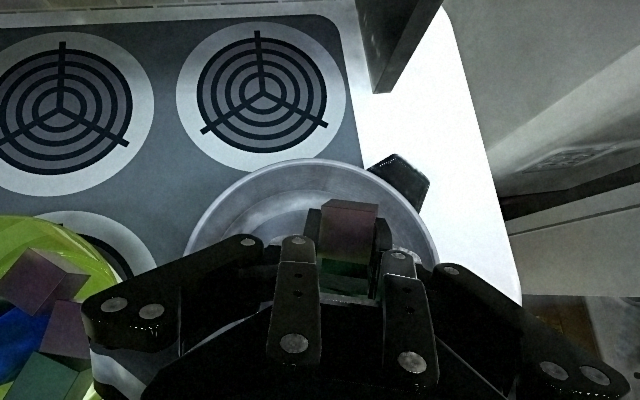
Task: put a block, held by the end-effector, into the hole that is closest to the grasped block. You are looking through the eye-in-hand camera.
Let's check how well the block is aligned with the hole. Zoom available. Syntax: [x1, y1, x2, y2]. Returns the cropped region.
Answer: [300, 190, 410, 300]
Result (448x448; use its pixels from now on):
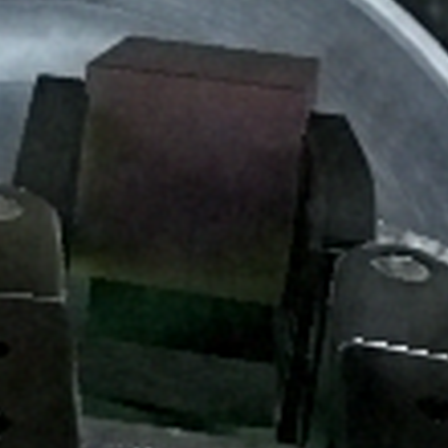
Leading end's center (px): (189, 260)
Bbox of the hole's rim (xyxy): [83, 270, 302, 369]
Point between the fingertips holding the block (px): (182, 174)
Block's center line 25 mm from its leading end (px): (210, 61)
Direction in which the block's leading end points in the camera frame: [-0.09, 0.98, 0.15]
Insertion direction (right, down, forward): [-0.14, 0.98, 0.15]
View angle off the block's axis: 73°
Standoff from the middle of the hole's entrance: 8 mm
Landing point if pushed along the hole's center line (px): (179, 320)
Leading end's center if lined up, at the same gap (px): (199, 257)
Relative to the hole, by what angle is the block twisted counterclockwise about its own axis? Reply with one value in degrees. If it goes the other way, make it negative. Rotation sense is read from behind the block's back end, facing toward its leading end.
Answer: -10
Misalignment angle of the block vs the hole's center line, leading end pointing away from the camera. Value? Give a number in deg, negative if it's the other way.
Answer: 0
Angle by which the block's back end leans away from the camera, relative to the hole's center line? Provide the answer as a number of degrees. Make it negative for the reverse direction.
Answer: 0
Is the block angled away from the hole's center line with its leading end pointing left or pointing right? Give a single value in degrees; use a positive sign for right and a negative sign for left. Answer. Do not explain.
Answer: 3
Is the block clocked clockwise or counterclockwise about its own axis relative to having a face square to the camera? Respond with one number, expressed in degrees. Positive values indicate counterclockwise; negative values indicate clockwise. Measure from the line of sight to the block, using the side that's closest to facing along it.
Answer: -7
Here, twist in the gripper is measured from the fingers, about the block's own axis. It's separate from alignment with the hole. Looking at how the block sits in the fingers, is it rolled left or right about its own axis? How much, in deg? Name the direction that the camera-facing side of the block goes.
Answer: Left, 10°
